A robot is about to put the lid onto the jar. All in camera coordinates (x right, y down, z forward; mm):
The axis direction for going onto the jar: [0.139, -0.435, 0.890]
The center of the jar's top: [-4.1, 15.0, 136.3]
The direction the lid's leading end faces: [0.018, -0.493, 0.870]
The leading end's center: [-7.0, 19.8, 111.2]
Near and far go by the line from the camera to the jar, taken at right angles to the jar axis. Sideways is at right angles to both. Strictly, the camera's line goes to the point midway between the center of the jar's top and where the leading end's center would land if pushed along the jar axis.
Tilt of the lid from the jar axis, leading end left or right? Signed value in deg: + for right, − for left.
-8

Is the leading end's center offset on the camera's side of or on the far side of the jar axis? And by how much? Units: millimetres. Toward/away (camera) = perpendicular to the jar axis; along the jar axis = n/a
Camera's side, 6.7 mm

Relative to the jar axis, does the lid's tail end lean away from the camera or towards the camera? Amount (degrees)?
Away, 1°
